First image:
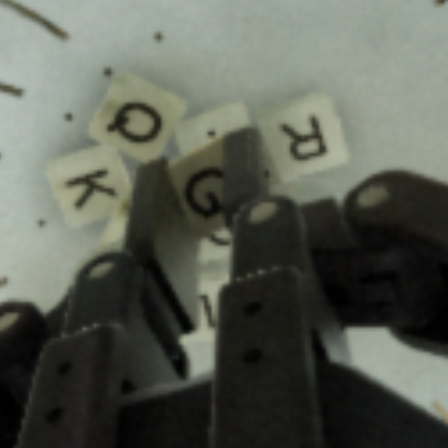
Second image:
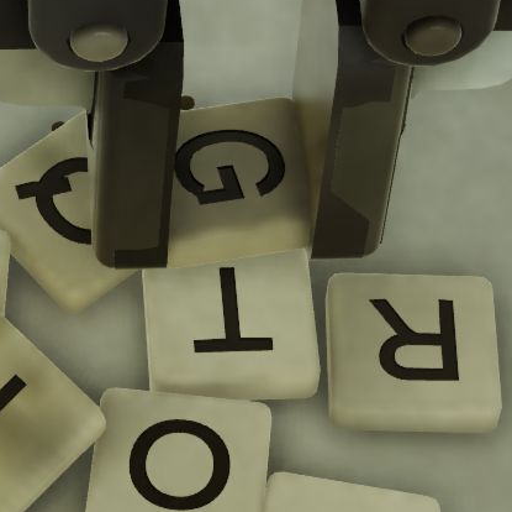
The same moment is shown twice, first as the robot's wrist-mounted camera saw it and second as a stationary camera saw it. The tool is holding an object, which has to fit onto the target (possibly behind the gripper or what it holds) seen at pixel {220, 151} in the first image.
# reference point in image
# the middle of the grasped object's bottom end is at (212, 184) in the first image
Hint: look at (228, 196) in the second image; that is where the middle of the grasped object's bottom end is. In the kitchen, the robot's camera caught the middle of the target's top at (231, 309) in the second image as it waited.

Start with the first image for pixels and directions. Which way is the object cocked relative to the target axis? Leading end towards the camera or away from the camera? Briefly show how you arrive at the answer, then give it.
If it were straight, the object would be seen about 25° from end-on
It's seen about 18° from end-on
Its back end leans 25 - 18 = 7° towards the camera, so its leading end points away from the camera
Answer: away
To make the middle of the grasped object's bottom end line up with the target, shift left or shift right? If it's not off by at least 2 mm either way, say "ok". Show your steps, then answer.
Leading end at (212, 184), target at (220, 151)
Gap along the axis ≈ 20.0 mm
Pushed straight on, it lands at (213, 150)
Its miss has a component of 6.2 px left
Scale that way ≈ 4.02 px/mm
Offset = 6.2 / 4.02 = 1.5 mm
Answer: ok
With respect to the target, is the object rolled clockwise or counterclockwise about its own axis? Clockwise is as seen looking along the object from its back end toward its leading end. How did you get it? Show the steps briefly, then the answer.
Across its leading end, its midline runs from (189, 149) to (233, 218)
Matched to the target, that would run from (196, 146) to (227, 220)
So it's rolled about 10° counterclockwise
Answer: counterclockwise
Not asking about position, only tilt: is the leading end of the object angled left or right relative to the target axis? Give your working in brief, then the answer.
Leading end at (212, 184)
10 mm back along its center line: (208, 198)
If it were straight, that would be at (211, 203)
The difference has a component of 2.6 px left
At about 4.67 px/mm, that's 2.6 / 4.67 = 0.6 mm
Its back end leans asin(0.6 / 10) = 3° that way, so its leading end points right
Answer: right
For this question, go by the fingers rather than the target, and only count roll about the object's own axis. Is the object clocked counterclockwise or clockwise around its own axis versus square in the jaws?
counterclockwise
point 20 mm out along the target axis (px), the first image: (218, 184)
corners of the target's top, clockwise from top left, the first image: (170, 131), (241, 104), (269, 170), (199, 195)
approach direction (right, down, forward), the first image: [0.08, -0.34, 0.94]
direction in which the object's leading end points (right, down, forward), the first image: [0.13, -0.22, 0.97]
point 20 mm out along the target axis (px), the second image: (241, 200)
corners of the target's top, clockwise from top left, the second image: (141, 243), (307, 238), (323, 377), (151, 383)
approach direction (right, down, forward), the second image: [-0.04, 0.55, 0.83]
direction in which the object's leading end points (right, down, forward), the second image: [-0.04, 0.66, 0.75]
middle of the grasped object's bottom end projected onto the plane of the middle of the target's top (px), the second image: (218, 305)
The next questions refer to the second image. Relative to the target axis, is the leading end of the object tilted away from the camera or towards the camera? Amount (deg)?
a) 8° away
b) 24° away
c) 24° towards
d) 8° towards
d
